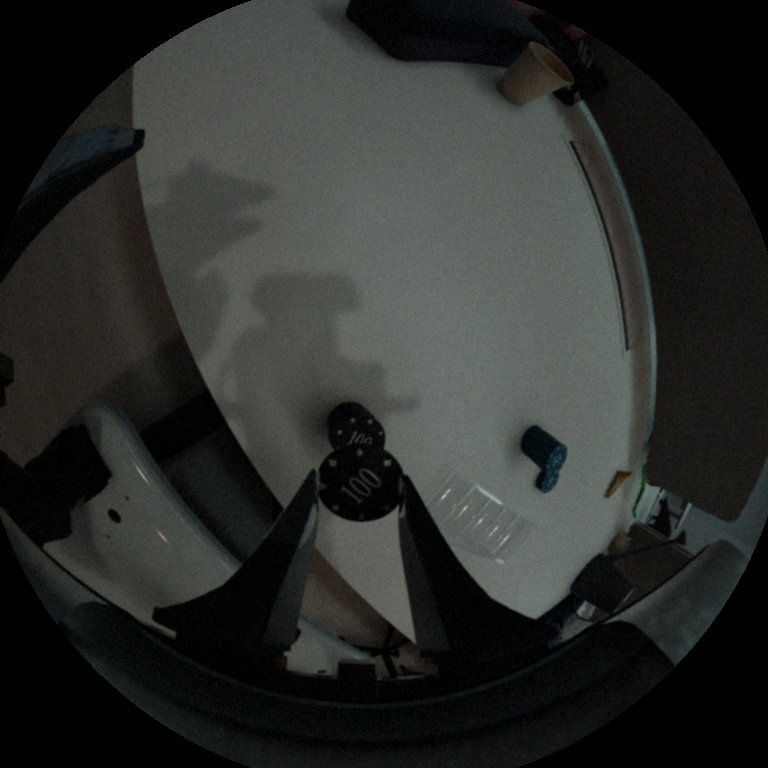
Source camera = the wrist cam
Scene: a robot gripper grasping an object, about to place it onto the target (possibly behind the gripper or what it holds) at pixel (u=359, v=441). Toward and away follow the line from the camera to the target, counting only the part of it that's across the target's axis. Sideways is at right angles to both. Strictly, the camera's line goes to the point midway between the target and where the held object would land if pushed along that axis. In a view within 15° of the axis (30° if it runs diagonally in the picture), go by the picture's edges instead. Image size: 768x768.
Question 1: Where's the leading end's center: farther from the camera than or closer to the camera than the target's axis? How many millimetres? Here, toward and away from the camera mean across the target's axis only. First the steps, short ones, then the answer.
Leading end at (360, 483), target at (359, 441)
Gap along the axis ≈ 76.3 mm
Pushed straight on, it lands at (336, 425)
Its miss has a component of 24.0 px closer to the camera
Scale that way ≈ 1.31 px/mm
Offset = 24.0 / 1.31 = 18.3 mm
=> Closer, 18.3 mm
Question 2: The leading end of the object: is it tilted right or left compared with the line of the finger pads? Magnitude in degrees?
Unclear from this view: somewhere between 19° left and 15° right. A closer look or another angle would help.
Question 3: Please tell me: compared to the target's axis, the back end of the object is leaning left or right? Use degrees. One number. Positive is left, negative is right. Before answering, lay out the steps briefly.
Leading end at (360, 483)
10 mm back along its center line: (360, 495)
If it were straight, that would be at (366, 495)
The difference has a component of 4.8 px left
At about 2.44 px/mm, that's 4.8 / 2.44 = 2.0 mm
Its back end leans asin(2.0 / 10) = 12° that way, so its leading end points right
=> 12
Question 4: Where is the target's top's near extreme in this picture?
(348, 418)
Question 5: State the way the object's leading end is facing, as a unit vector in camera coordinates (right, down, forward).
[-0.06, -0.15, 0.99]
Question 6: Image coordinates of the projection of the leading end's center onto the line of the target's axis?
(394, 501)
